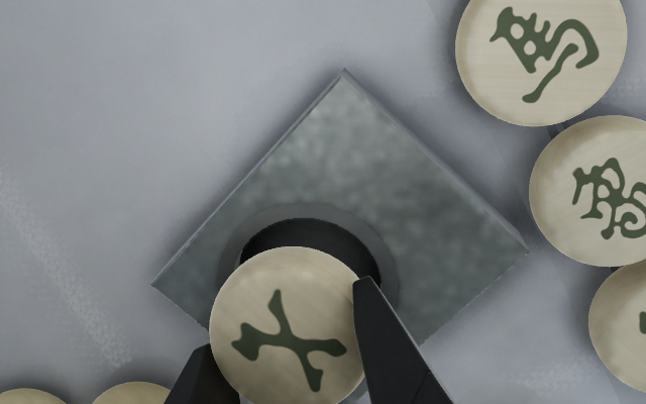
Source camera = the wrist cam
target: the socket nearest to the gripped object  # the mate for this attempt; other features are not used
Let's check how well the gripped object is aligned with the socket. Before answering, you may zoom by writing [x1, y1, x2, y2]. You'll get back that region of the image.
[190, 124, 470, 404]
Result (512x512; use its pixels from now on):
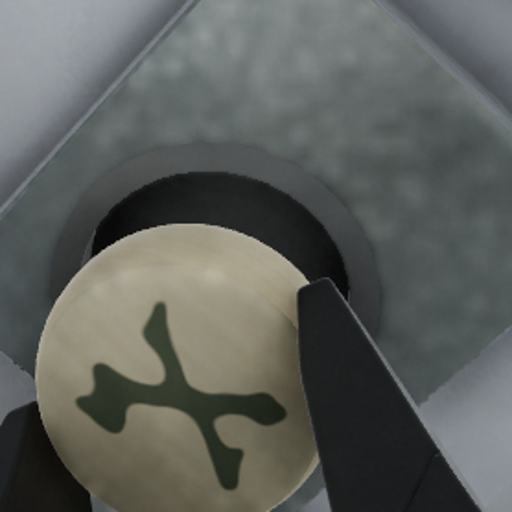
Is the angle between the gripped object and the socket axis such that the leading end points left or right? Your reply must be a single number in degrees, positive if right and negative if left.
4.9
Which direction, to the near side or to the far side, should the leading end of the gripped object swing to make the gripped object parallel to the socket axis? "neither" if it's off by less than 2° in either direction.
near side
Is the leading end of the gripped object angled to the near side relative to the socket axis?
no
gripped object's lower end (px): (199, 353)
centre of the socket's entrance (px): (213, 299)
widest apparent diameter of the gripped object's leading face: 279 px
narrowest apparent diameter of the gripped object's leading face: 252 px
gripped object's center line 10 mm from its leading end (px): (183, 388)
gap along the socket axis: 1.79 cm
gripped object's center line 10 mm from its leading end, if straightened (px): (189, 395)
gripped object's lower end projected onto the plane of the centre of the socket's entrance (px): (215, 289)
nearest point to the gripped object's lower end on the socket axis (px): (197, 364)
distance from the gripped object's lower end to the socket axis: 0.16 cm
